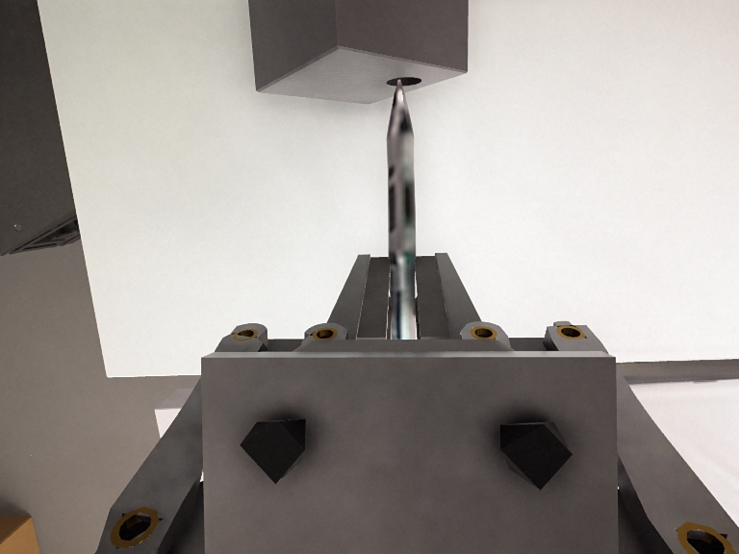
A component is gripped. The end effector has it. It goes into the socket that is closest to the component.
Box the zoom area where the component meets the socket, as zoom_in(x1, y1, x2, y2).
zoom_in(360, 10, 500, 150)
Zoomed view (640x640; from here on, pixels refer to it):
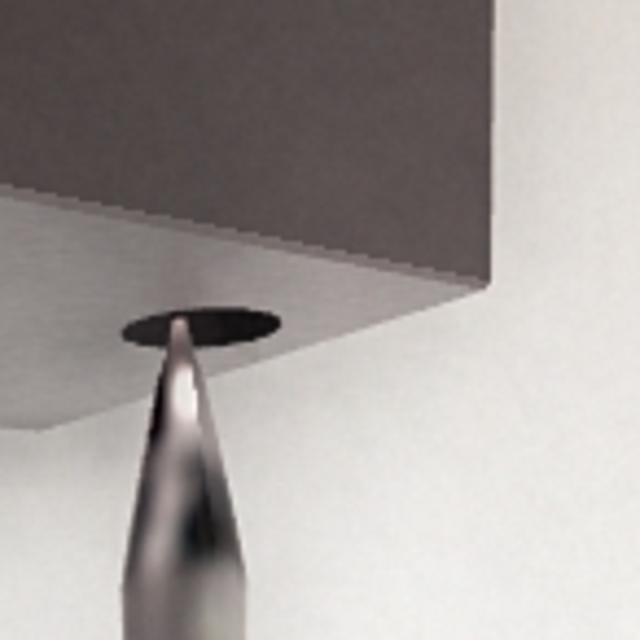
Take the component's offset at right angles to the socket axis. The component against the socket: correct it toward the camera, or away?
away
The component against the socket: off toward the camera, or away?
toward the camera
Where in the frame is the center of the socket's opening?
(201, 329)
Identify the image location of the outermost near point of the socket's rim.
(201, 307)
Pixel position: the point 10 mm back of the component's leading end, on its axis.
(181, 460)
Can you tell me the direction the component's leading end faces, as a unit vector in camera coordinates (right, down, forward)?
[-0.03, -0.98, -0.19]
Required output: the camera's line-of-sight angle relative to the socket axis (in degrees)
77
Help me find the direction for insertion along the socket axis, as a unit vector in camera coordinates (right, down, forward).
[-0.04, -0.98, -0.19]
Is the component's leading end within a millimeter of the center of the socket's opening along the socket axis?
Yes
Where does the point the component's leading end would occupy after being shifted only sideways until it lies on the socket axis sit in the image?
(201, 330)
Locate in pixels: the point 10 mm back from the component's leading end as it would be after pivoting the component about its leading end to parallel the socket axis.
(183, 460)
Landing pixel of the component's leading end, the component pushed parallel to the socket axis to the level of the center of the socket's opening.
(179, 319)
